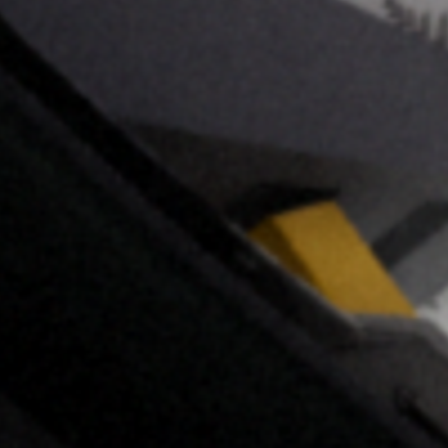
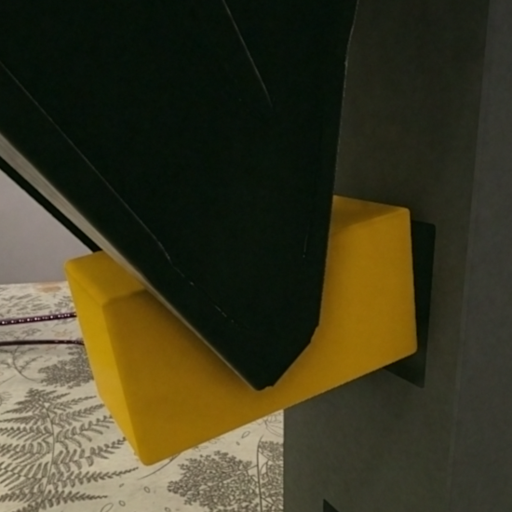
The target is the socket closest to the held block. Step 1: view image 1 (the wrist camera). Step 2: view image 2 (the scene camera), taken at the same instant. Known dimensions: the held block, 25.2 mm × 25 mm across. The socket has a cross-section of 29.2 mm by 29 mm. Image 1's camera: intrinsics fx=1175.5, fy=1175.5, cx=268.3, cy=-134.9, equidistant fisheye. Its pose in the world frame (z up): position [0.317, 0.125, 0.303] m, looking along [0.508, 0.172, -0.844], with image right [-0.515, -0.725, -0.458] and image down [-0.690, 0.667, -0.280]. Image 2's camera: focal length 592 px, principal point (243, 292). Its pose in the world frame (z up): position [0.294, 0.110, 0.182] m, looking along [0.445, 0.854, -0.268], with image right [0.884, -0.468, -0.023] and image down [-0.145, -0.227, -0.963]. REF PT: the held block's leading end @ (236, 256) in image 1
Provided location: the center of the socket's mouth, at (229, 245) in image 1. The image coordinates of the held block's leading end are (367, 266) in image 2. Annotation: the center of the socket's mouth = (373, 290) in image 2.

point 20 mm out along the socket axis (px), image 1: (301, 358)
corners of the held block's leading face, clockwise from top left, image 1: (131, 318), (270, 214), (332, 197), (208, 291)
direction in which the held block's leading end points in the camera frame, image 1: [-0.57, -0.73, 0.37]
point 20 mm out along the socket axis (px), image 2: (283, 306)
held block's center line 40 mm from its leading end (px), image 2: (160, 337)
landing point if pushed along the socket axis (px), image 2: (383, 264)
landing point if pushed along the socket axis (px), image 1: (223, 235)
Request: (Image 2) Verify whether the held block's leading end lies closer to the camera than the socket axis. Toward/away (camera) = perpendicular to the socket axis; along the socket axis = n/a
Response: yes
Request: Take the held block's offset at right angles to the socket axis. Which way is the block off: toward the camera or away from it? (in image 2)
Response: Toward the camera, 4.1 mm.
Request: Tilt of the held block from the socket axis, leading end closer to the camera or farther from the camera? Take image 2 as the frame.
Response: closer
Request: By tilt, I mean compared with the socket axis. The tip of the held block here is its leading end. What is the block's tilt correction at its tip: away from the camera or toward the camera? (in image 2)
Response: The tip needs 4° away from the camera.
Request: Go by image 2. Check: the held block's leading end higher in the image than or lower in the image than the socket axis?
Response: higher
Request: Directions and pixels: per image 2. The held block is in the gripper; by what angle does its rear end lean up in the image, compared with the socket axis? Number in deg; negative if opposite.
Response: -8
